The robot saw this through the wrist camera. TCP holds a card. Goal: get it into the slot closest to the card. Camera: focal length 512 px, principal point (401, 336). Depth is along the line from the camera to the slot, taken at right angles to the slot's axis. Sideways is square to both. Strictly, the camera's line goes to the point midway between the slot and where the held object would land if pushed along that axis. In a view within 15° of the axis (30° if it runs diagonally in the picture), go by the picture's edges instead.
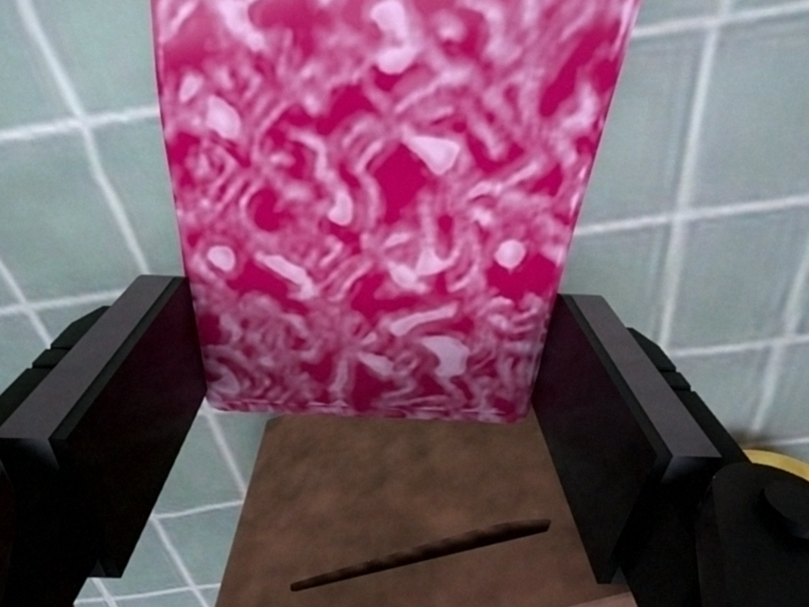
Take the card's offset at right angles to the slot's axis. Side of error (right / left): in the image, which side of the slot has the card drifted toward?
Right
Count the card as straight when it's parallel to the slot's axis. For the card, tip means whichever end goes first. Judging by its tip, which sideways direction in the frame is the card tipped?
Left
